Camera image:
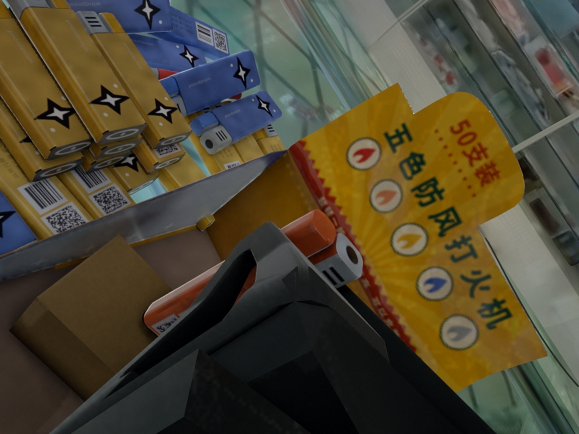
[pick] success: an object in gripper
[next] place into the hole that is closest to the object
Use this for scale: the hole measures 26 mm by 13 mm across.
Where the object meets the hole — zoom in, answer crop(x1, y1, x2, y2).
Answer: crop(60, 170, 320, 430)
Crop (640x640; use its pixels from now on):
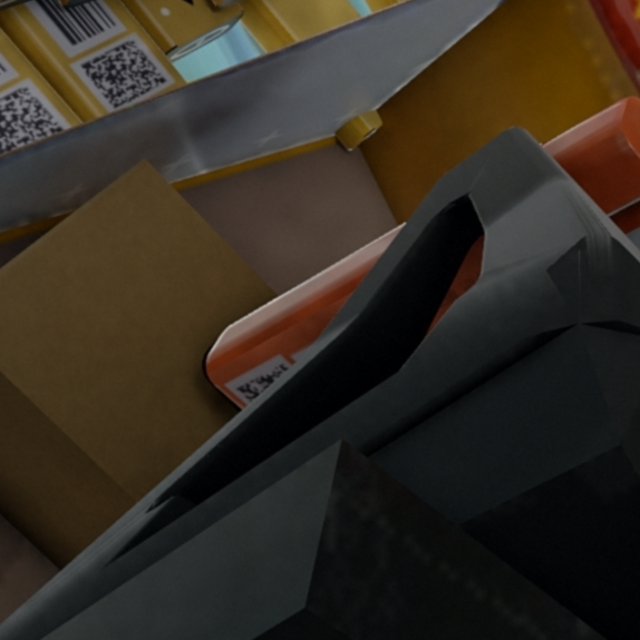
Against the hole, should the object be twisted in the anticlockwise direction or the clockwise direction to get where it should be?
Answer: clockwise
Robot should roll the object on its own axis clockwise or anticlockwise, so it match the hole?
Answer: clockwise
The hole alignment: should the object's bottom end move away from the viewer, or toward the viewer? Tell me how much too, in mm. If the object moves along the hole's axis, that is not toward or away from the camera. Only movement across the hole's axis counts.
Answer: Away, 3.2 mm
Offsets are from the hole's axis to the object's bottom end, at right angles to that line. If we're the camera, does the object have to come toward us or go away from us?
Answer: away from us
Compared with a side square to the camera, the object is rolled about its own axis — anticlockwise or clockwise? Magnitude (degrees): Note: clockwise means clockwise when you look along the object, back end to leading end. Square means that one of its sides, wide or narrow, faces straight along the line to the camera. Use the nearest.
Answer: Anticlockwise, 28°
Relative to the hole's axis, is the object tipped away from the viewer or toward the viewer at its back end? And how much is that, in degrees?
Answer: Away, 12°
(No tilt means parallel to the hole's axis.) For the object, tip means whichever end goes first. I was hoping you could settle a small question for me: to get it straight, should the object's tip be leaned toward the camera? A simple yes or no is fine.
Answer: No
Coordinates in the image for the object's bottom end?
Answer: (271, 394)
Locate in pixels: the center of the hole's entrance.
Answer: (275, 394)
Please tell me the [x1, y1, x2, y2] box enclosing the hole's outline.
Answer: [192, 311, 351, 479]
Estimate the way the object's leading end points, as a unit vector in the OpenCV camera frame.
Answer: [-0.76, 0.45, 0.48]
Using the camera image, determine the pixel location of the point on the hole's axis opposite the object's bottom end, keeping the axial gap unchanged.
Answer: (287, 386)
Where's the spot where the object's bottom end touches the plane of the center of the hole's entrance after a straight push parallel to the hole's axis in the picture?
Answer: (258, 402)
